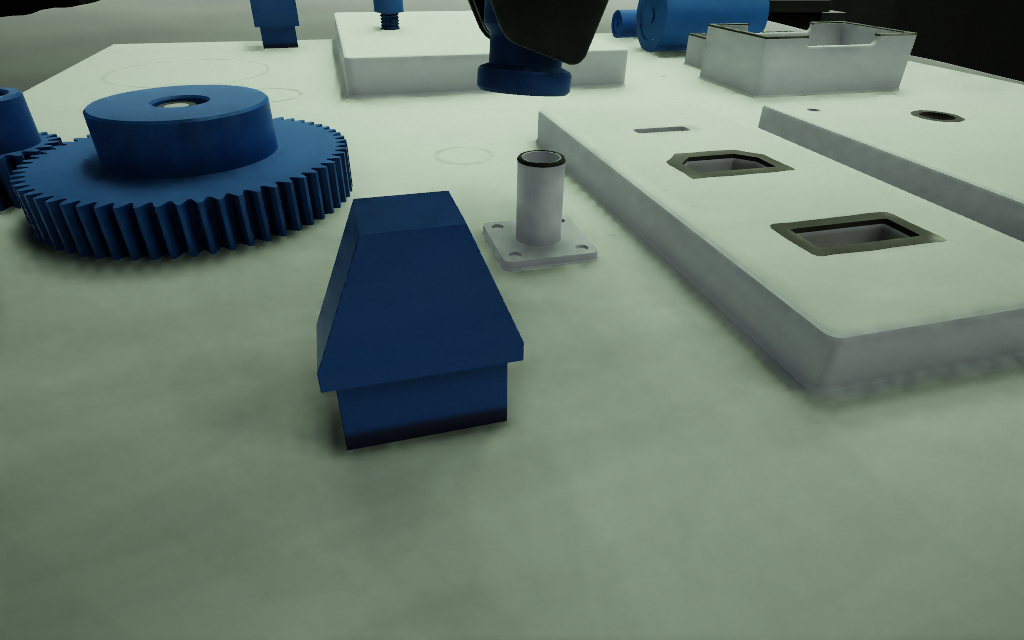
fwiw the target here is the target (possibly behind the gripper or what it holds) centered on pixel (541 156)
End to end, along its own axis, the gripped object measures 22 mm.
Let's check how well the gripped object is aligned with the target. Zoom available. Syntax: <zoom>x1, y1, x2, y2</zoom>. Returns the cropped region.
<zoom>430, 30, 600, 200</zoom>
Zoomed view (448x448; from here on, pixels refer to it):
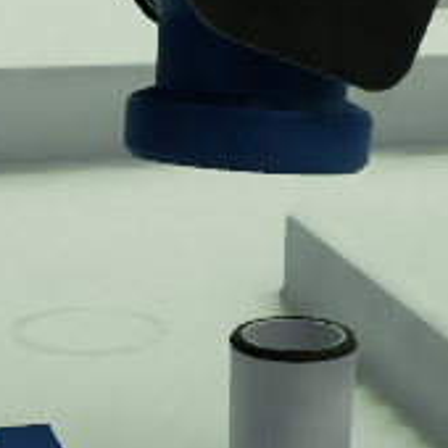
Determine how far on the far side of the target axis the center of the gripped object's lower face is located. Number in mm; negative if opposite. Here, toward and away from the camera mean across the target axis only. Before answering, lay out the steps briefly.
Leading end at (245, 162), target at (293, 333)
Gap along the axis ≈ 11.2 mm
Pushed straight on, it lands at (241, 346)
Its miss has a component of 13.9 px toward the camera
Scale that way ≈ 4.78 px/mm
Offset = 13.9 / 4.78 = 2.9 mm
Answer: -2.9
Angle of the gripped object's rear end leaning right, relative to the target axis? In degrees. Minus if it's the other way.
3
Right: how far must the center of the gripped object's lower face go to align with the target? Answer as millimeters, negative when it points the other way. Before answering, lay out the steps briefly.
Leading end at (245, 162), target at (293, 333)
Gap along the axis ≈ 11.2 mm
Pushed straight on, it lands at (241, 346)
Its miss has a component of 51.8 px left
Scale that way ≈ 15.54 px/mm
Offset = 51.8 / 15.54 = 3.3 mm
Answer: 3.3
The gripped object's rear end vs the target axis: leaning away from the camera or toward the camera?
Away
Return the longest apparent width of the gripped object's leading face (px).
245
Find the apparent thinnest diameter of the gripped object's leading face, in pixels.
21
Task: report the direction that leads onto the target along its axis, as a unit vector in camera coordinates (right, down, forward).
[-0.01, 0.84, 0.53]
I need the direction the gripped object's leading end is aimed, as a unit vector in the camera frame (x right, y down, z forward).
[-0.07, 0.90, 0.43]
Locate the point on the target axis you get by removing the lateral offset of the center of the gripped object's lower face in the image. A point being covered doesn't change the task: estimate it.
(301, 153)
